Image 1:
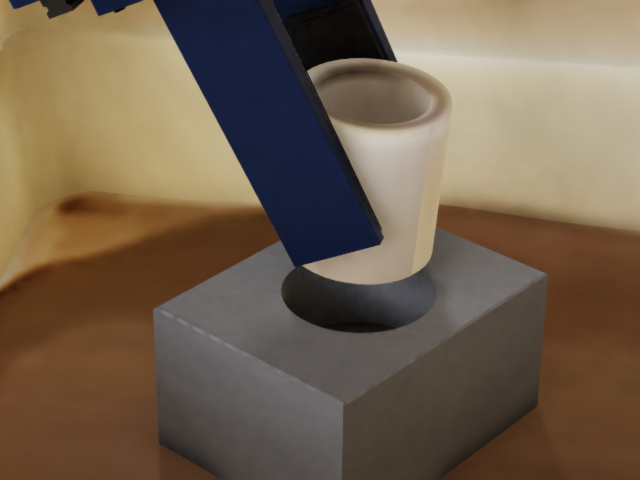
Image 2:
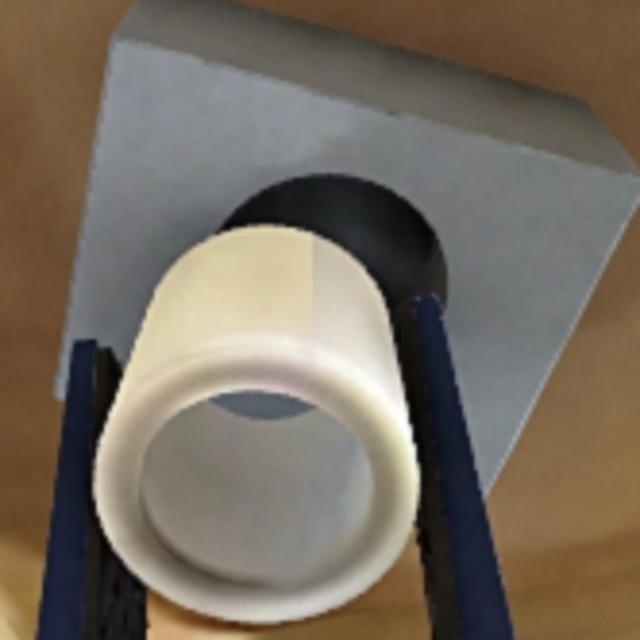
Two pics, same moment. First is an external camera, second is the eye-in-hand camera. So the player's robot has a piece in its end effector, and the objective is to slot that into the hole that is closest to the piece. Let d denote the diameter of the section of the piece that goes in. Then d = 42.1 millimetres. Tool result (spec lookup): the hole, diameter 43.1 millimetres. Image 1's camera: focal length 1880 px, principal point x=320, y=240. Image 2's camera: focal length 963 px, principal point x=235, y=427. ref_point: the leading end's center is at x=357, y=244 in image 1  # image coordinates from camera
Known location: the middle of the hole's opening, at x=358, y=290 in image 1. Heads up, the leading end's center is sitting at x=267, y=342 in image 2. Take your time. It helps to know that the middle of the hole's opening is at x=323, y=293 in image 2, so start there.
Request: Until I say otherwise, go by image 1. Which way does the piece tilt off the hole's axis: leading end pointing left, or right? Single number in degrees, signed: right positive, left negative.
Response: -4

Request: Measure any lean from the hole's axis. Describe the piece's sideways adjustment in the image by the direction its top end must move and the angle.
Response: Left, 4°

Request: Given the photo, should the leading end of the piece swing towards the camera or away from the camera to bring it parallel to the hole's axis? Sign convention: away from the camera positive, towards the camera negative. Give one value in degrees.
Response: -2

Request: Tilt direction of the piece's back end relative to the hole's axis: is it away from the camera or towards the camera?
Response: Towards

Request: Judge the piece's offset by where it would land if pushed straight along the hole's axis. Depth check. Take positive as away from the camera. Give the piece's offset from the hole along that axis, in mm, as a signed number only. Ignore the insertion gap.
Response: +10.8

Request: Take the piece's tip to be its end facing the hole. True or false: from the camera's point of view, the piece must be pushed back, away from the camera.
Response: False

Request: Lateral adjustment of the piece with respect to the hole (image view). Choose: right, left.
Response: Right

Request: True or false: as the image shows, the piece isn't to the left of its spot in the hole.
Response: False
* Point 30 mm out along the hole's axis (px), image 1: x=360, y=196
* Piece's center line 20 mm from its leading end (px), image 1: x=364, y=183
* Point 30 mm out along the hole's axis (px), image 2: x=325, y=384
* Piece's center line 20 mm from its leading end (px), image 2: x=262, y=397
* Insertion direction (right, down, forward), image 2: [0.06, -0.57, 0.82]
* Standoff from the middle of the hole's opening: 8.7 mm
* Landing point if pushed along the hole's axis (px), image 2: x=269, y=318
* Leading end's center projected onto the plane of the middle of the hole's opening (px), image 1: x=357, y=270
